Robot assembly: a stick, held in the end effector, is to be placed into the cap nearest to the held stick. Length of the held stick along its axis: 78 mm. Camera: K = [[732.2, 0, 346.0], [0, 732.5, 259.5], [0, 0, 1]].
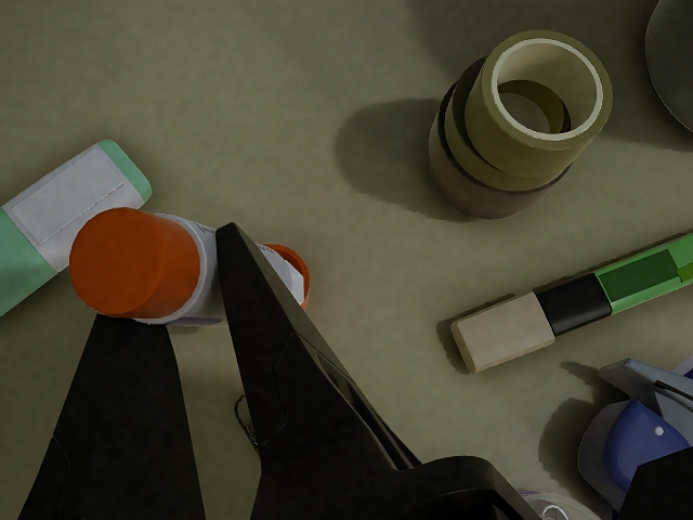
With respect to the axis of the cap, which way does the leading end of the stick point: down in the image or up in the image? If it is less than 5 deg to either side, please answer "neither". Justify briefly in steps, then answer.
Leading end at (275, 290)
50 mm back along its center line: (191, 274)
If it were straight, that would be at (270, 230)
The difference has a component of 41.6 px down in the image
At about 4.74 px/mm, that's 41.6 / 4.74 = 8.8 mm
Its tail end leans asin(8.8 / 50) = 10° that way, so its leading end points up in the image
Answer: Up
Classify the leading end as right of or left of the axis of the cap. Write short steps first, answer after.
Leading end at (275, 290), cap at (271, 280)
Gap along the axis ≈ 5.8 mm
Pushed straight in, it lands at (276, 295)
Its miss has a component of 5.4 px right
Scale that way ≈ 3.64 px/mm
Offset = 5.4 / 3.64 = 1.5 mm
Answer: Right
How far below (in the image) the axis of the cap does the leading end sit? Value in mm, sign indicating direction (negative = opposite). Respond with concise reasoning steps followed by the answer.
Leading end at (275, 290), cap at (271, 280)
Gap along the axis ≈ 5.8 mm
Pushed straight in, it lands at (276, 295)
Its miss has a component of 14.4 px down in the image
Scale that way ≈ 3.52 px/mm
Offset = 14.4 / 3.52 = 4.1 mm
Answer: 4.1
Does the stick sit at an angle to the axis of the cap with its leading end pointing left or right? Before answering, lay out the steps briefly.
Leading end at (275, 290)
50 mm back along its center line: (191, 274)
If it were straight, that would be at (270, 230)
The difference has a component of 78.3 px left
At about 4.99 px/mm, that's 78.3 / 4.99 = 15.7 mm
Its tail end leans asin(15.7 / 50) = 18° that way, so its leading end points right
Answer: Right
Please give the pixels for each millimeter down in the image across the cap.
3.5
